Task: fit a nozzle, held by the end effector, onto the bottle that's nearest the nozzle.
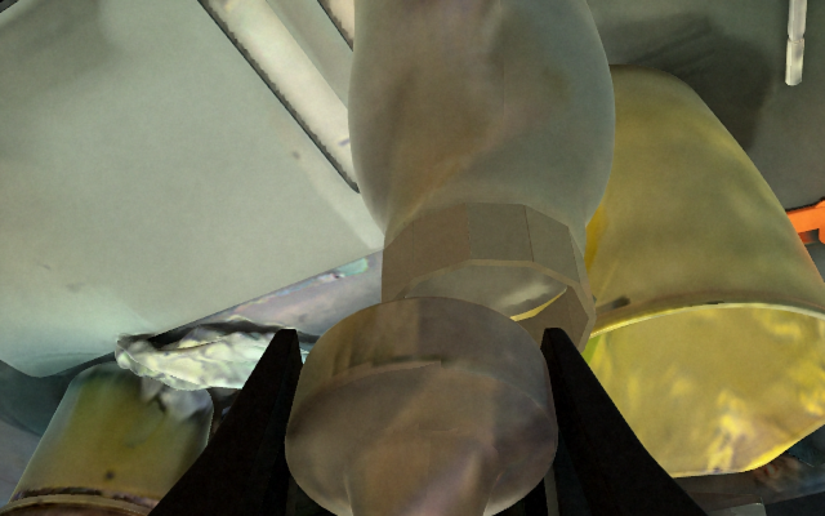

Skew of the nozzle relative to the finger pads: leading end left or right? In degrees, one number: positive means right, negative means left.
-1
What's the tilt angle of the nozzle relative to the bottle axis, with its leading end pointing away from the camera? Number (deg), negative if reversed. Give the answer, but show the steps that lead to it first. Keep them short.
If it were straight, the nozzle would be seen about 57° from end-on
It's seen about 44° from end-on
Its rear end leans 57 - 44 = 13° toward the camera, so its leading end points away from the camera
Answer: 13
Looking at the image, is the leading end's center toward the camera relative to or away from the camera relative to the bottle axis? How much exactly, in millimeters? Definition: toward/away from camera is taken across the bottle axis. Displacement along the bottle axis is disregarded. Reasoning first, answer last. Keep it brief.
Leading end at (423, 384), bottle at (486, 331)
Gap along the axis ≈ 7.0 mm
Pushed straight on, it lands at (422, 352)
Its miss has a component of 17.6 px away from the camera
Scale that way ≈ 3.24 px/mm
Offset = 17.6 / 3.24 = 5.4 mm
Answer: away, 5.4 mm
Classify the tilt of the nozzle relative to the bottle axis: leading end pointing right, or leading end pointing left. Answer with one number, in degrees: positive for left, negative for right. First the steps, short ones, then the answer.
Leading end at (423, 384)
20 mm back along its center line: (427, 475)
If it were straight, that would be at (425, 490)
The difference has a component of 3.2 px right
At about 6.3 px/mm, that's 3.2 / 6.3 = 0.5 mm
Its rear end leans asin(0.5 / 20) = 1° that way, so its leading end points left
Answer: 1
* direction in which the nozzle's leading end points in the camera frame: [-0.02, -0.57, 0.82]
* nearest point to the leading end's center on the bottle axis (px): (489, 363)
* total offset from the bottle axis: 13.0 mm
